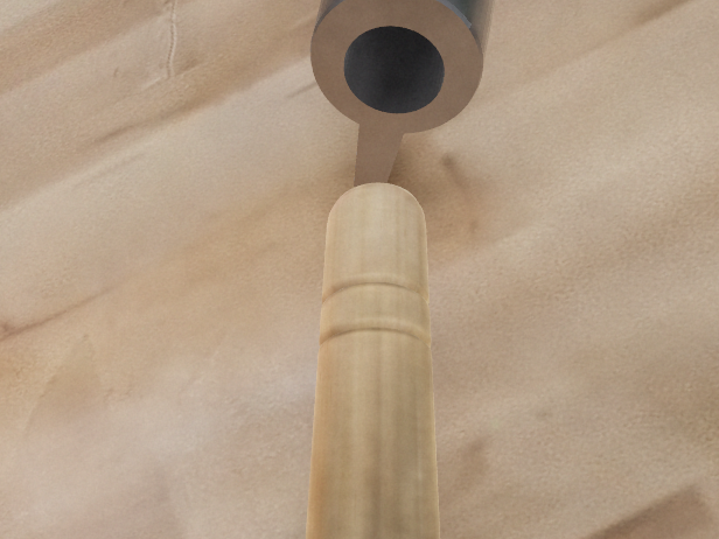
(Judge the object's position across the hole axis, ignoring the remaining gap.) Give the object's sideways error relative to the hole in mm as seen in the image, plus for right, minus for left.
+2 mm

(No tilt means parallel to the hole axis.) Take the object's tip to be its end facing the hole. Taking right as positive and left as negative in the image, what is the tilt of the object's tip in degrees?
-9°

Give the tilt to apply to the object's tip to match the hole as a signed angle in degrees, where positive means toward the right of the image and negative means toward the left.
+9°

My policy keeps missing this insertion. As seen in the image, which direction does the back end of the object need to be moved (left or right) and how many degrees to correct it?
Left, 9 degrees

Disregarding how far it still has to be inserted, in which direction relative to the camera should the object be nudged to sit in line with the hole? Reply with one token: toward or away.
toward

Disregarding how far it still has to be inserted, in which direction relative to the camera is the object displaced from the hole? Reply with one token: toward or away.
away

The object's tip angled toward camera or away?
away

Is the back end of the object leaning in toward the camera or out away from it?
toward
